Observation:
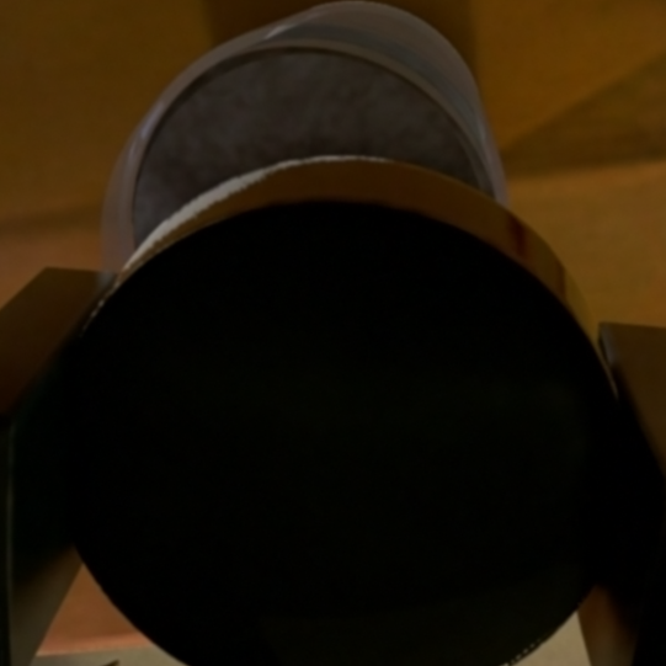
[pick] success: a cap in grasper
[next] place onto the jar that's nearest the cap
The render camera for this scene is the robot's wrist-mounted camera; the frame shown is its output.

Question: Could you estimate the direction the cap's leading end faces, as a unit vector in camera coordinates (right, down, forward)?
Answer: [0.06, -0.43, 0.90]
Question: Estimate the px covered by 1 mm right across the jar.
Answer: 9.7
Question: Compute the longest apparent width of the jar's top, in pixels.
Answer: 359
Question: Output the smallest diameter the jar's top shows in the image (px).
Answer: 341
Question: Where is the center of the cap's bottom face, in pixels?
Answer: (348, 411)
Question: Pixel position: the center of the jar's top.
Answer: (308, 238)
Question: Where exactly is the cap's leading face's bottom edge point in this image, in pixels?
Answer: (351, 626)
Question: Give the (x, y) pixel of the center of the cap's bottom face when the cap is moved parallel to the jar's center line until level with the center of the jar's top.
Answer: (364, 327)
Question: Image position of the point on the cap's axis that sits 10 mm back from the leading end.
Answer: (338, 466)
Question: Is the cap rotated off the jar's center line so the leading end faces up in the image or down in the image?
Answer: Up
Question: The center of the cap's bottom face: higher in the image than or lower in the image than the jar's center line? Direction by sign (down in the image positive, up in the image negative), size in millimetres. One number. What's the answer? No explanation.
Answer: +9.5
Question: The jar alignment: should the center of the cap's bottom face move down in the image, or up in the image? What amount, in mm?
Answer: 9.5 mm up
